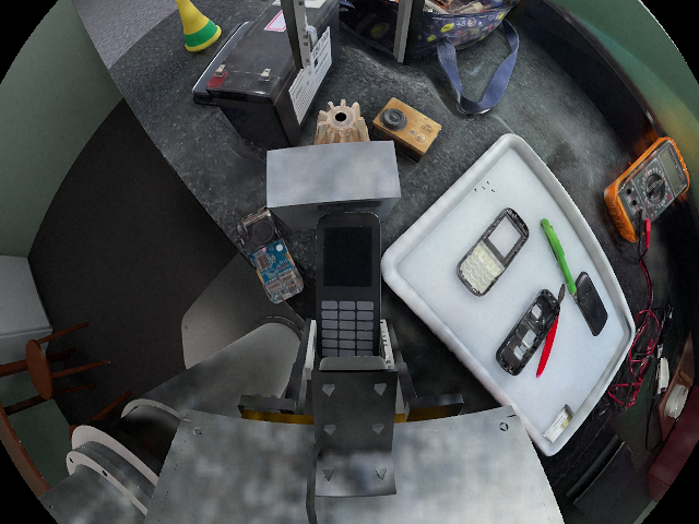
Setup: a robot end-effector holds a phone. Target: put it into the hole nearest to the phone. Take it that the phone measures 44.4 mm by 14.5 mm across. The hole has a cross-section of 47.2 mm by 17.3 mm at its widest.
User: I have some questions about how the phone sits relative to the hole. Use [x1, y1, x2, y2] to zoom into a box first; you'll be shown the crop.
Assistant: [210, 130, 430, 350]
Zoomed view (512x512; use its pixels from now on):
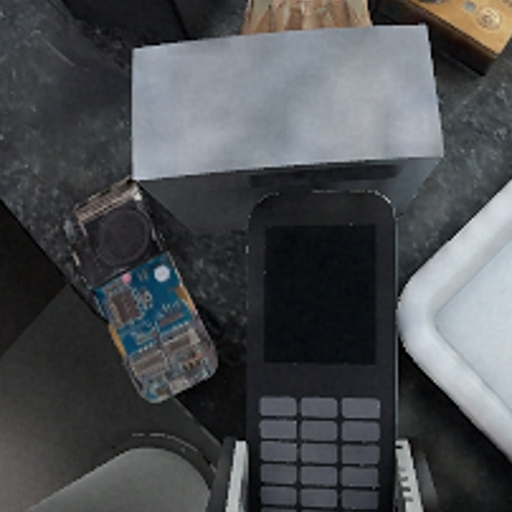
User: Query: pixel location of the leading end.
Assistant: [323, 195]
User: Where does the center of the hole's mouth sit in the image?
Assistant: [324, 175]
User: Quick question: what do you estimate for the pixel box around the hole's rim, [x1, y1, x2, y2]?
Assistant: [242, 163, 406, 189]
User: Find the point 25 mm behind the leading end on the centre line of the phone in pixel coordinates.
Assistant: [323, 277]
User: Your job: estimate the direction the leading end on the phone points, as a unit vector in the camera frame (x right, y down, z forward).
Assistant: [0.01, -1.00, 0.05]
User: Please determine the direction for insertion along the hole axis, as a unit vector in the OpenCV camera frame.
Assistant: [-0.08, -1.00, 0.05]
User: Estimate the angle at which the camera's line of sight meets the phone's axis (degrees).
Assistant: 77
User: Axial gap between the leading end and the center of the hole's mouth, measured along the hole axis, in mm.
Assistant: 5.0 mm
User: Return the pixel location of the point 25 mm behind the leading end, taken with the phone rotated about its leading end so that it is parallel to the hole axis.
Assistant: [330, 277]
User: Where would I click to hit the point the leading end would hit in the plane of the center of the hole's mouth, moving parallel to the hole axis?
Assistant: [322, 178]
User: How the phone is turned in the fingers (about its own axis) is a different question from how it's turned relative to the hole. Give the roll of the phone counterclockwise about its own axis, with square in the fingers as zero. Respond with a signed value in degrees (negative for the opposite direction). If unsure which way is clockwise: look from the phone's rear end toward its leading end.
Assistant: 9
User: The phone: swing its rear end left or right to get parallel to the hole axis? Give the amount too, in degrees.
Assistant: 5° right
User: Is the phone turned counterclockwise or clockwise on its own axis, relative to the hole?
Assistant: counterclockwise
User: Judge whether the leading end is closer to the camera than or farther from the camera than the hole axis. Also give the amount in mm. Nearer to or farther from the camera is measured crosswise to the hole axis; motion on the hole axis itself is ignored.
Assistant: Unclear from this view: probably between 3.0 mm closer and 10.0 mm farther. A closer look or another angle would help.
